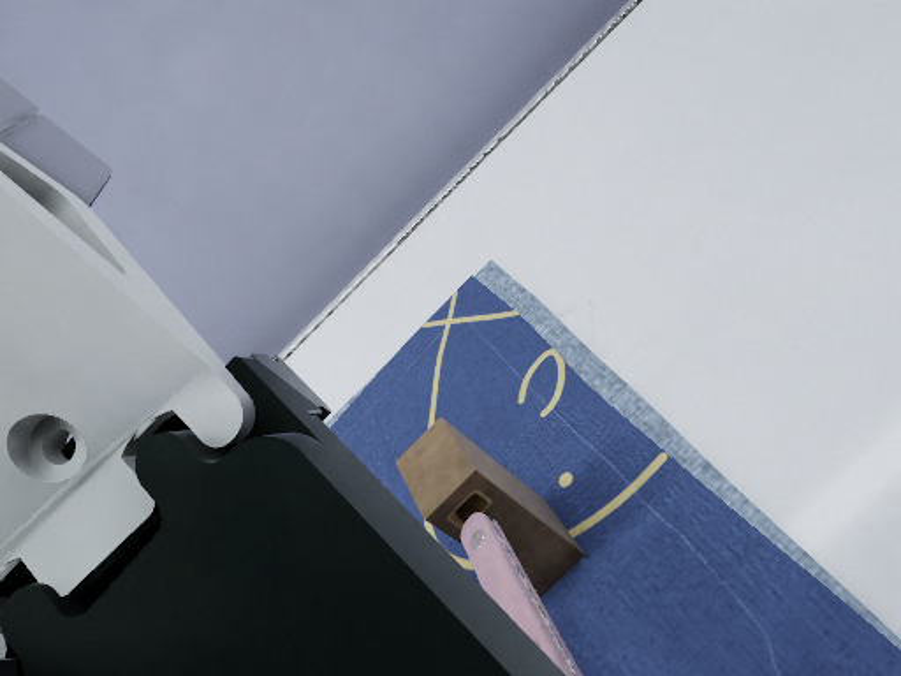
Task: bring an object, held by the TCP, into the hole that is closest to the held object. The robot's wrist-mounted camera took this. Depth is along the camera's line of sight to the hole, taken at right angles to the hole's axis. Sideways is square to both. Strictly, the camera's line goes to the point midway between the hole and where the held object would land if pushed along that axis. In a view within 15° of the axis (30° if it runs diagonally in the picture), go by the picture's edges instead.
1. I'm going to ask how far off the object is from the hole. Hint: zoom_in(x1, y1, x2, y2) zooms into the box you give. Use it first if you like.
zoom_in(380, 460, 560, 640)
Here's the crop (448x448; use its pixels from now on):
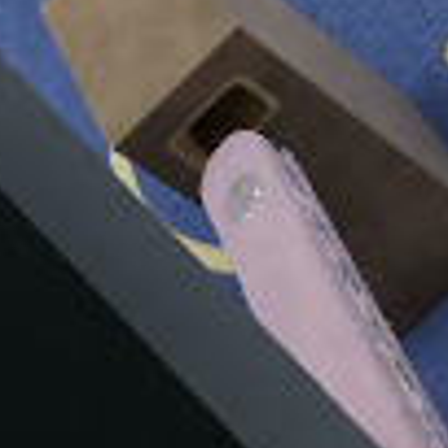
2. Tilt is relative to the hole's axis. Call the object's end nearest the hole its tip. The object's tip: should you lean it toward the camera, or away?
toward
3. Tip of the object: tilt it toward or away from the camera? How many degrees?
Toward, 8°
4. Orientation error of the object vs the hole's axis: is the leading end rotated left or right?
Right
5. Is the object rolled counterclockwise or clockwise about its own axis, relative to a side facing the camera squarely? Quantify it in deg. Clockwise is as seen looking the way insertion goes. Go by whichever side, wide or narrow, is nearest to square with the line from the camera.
Counterclockwise, 28 degrees
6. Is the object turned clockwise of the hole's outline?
No.
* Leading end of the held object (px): (237, 157)
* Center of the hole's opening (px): (223, 125)
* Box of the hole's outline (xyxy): [171, 79, 274, 169]
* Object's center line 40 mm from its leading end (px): (343, 365)
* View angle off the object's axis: 39 degrees
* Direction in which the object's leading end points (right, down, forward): [-0.26, -0.34, 0.90]
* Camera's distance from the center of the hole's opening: 24.3 cm
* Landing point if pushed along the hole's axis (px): (215, 120)
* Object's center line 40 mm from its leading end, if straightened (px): (373, 385)
